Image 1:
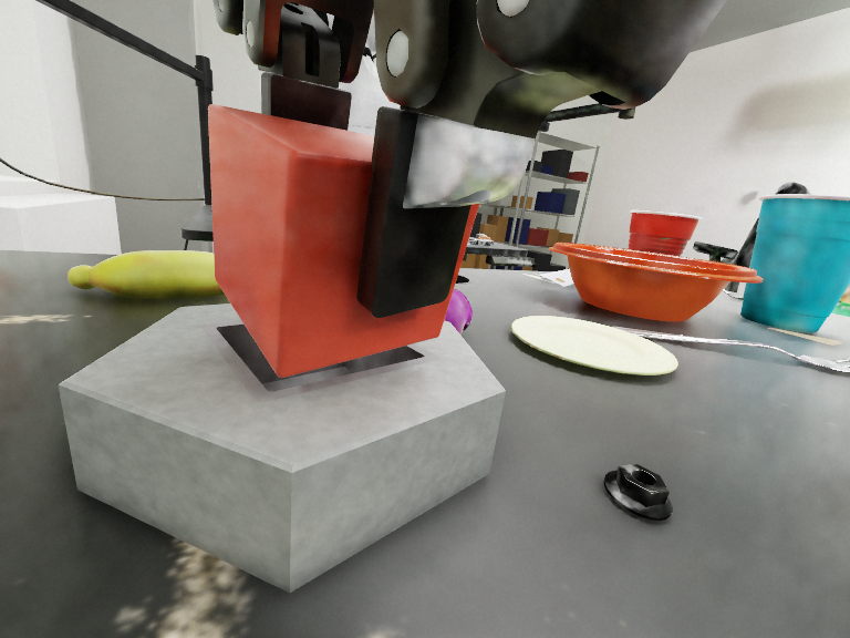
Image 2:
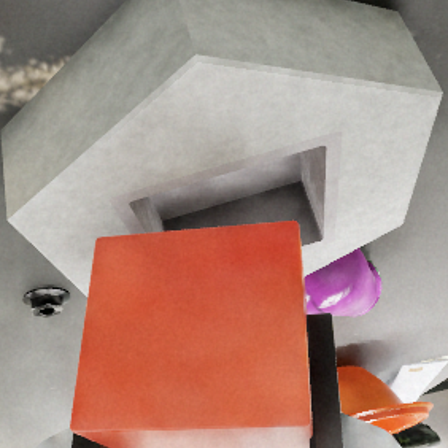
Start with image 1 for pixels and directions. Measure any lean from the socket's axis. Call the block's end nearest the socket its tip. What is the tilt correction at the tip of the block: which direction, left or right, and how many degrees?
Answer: Right, 4°

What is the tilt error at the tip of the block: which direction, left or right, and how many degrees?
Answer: Left, 4°

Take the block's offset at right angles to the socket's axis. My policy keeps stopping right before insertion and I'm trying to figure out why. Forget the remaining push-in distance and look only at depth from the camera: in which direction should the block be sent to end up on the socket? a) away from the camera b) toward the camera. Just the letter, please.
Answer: a

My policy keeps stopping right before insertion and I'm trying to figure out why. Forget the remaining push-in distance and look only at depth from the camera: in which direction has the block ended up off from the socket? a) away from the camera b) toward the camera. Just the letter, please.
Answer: b

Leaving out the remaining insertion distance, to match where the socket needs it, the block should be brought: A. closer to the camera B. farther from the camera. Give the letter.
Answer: B

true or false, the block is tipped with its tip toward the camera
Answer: false

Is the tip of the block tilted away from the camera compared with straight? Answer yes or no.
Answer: yes

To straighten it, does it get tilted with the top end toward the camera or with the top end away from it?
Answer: Top away

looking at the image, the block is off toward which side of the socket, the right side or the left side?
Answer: the right side

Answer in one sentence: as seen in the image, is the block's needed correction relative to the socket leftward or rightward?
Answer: Its needed correction is leftward.
